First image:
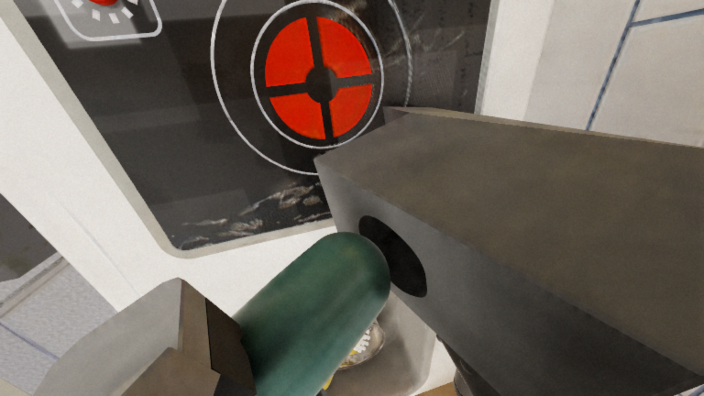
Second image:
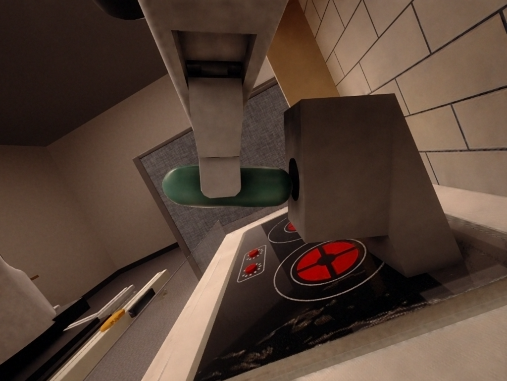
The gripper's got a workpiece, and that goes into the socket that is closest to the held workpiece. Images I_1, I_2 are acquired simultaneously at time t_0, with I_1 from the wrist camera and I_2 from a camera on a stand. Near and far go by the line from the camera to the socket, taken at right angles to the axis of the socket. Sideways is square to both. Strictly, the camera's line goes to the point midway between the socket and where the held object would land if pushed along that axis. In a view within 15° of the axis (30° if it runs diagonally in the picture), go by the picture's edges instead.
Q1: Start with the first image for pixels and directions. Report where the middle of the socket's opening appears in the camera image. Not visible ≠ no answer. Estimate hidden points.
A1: (389, 257)

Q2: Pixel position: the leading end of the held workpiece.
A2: (373, 247)

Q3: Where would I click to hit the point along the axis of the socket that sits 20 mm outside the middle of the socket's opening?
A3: (327, 308)

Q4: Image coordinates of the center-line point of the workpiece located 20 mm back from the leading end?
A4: (319, 304)

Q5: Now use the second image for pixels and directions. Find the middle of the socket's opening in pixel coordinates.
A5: (293, 178)

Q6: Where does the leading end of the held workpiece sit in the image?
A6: (291, 186)

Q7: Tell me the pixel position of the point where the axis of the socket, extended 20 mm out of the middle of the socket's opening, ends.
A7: (259, 181)

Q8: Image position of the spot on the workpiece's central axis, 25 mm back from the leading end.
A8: (249, 186)

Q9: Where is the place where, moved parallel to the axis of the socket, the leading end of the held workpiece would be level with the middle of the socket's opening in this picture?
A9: (293, 186)

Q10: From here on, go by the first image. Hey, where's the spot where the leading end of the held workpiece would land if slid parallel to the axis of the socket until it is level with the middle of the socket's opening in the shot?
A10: (376, 244)

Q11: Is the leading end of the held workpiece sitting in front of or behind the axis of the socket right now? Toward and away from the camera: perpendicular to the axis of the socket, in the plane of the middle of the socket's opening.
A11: Behind

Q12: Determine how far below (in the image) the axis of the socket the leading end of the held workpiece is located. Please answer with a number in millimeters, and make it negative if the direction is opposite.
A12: -4.7

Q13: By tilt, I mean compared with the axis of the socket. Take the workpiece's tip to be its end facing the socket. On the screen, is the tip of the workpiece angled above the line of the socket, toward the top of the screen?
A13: Yes

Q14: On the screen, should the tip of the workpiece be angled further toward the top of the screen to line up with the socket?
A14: No

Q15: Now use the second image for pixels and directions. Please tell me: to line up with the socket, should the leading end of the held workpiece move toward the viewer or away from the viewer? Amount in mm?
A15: 2.1 mm toward
